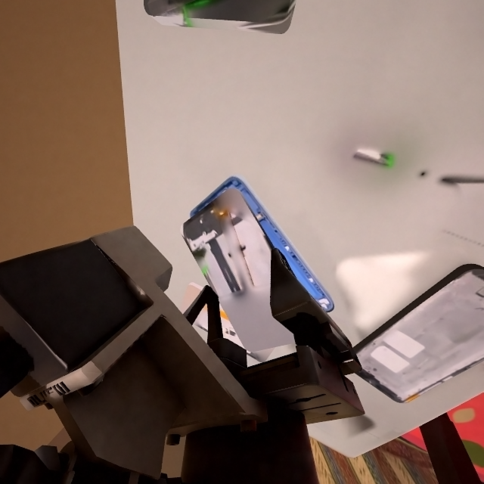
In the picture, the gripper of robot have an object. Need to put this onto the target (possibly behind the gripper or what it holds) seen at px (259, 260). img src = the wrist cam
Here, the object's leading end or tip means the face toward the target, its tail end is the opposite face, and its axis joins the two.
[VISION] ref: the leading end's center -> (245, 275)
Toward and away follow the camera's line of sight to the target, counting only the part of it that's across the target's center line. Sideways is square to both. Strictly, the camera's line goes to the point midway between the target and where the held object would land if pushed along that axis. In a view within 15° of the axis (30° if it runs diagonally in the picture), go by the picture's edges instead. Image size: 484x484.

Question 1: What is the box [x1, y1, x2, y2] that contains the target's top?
[186, 169, 338, 327]
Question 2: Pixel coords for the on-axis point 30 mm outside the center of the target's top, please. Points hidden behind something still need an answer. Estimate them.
(250, 275)
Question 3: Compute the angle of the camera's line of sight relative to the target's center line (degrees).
34
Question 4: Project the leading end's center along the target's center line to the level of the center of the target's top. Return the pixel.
(256, 257)
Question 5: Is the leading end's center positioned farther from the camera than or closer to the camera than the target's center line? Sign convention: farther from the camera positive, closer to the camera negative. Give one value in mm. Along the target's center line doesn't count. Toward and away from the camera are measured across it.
-1.4
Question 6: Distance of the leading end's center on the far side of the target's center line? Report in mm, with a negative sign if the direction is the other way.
-1.4
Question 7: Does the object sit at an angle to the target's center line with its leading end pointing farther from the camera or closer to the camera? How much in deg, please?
14° farther
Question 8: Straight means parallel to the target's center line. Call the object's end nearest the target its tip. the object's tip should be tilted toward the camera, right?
yes
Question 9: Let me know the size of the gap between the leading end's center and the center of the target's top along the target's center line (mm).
35.0
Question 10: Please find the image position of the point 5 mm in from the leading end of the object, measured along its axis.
(244, 277)
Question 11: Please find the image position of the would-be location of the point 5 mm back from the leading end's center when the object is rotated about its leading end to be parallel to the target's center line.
(243, 278)
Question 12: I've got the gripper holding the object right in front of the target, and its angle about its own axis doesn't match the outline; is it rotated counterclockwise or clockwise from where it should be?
It's rotated 3° clockwise from where it should be.
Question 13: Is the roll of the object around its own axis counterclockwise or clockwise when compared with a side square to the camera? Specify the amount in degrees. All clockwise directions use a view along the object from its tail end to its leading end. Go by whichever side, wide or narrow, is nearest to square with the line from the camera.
19° clockwise
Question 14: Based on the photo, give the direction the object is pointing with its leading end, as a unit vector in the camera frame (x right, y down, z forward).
[0.31, -0.17, 0.93]
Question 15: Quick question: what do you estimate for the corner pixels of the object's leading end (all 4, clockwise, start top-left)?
(178, 228), (237, 184), (323, 329), (252, 353)
